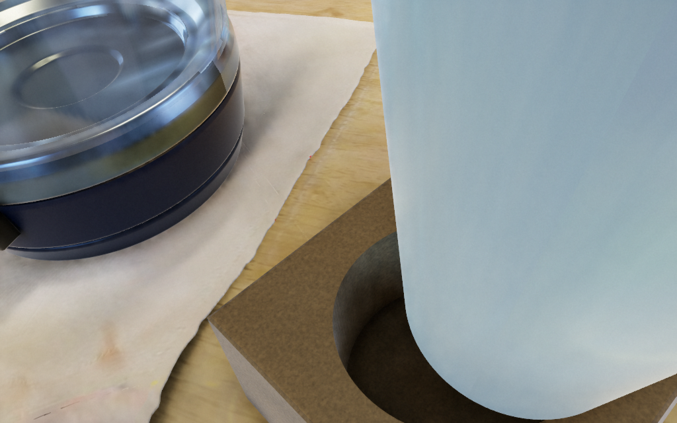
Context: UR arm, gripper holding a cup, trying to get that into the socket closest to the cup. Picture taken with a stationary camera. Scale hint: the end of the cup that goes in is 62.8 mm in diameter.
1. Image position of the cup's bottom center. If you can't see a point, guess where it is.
(518, 304)
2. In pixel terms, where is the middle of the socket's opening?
(458, 312)
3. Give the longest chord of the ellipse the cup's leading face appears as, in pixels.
244
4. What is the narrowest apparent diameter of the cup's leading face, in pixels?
198
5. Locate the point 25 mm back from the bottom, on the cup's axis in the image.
(548, 249)
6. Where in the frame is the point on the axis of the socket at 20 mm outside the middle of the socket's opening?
(461, 264)
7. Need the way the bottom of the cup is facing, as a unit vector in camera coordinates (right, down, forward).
[0.01, 0.58, 0.81]
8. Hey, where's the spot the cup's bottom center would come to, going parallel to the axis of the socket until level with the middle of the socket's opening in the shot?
(513, 331)
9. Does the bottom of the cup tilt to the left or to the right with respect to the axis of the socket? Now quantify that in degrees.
8.1 degrees left
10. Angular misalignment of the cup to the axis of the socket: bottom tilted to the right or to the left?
Left
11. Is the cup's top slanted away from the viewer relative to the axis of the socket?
No
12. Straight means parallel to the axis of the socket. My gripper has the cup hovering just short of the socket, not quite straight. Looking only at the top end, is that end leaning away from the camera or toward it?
Toward the camera.
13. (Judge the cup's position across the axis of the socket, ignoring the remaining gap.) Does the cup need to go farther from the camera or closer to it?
Farther from the camera, by 3.3 mm.
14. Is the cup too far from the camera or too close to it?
Too close to the camera, by 3.3 mm.
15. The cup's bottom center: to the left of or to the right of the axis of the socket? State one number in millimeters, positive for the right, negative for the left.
14.1
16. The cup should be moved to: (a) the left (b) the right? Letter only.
a
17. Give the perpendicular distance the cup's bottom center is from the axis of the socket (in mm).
14.5
